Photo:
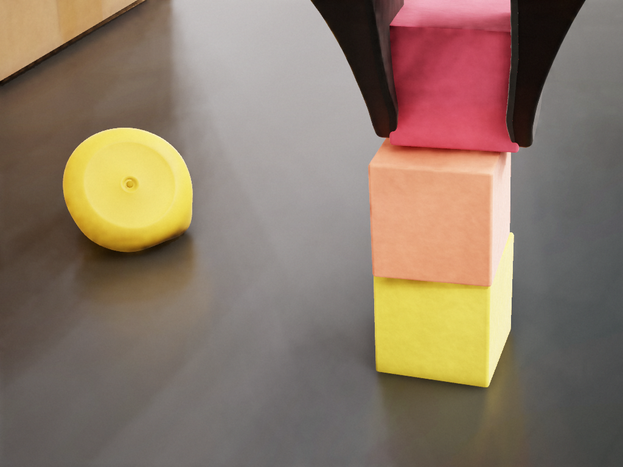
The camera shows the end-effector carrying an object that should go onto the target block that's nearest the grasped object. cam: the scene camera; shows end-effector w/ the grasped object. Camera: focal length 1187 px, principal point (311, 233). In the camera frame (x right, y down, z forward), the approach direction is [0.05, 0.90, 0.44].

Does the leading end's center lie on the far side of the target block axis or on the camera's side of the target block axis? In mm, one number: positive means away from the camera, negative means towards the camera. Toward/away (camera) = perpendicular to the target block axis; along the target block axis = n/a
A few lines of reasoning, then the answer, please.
Leading end at (460, 126), target block at (441, 145)
Gap along the axis ≈ 1.4 mm
Pushed straight on, it lands at (460, 130)
Its miss has a component of 14.2 px away from the camera
Scale that way ≈ 1.29 px/mm
Offset = 14.2 / 1.29 = 11.0 mm
Answer: 11.0
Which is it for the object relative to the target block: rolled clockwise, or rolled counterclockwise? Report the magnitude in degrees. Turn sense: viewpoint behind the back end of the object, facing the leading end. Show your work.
Across its leading end, its midline runs from (398, 122) to (523, 129)
Matched to the target block, that would run from (399, 121) to (523, 131)
So it's rolled about 3° counterclockwise
Answer: Counterclockwise, 3°
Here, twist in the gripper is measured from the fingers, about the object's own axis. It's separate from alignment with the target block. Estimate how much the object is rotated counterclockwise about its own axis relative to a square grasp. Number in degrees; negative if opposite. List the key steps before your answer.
Across its leading end, its midline runs from (398, 122) to (523, 129)
Square in the fingers, that would run from (399, 121) to (523, 130)
So it's rolled about 2° counterclockwise
Answer: 2
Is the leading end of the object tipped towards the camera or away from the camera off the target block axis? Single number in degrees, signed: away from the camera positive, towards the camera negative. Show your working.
Leading end at (460, 126)
30 mm back along its center line: (462, 26)
If it were straight, that would be at (460, 25)
The difference has a component of 0.7 px towards the camera
At about 1.03 px/mm, that's 0.7 / 1.03 = 0.7 mm
Its back end leans asin(0.7 / 30) = 1° that way, so its leading end points away from the camera
Answer: 1
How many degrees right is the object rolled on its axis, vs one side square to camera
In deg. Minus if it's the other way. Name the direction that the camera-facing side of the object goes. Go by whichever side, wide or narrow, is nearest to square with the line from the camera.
-7
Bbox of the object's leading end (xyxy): [388, 101, 528, 154]
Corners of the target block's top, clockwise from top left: (395, 119), (512, 126), (493, 173), (366, 165)
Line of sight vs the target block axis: 68°
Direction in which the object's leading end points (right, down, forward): [0.04, 0.88, 0.46]
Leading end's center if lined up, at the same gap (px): (441, 140)
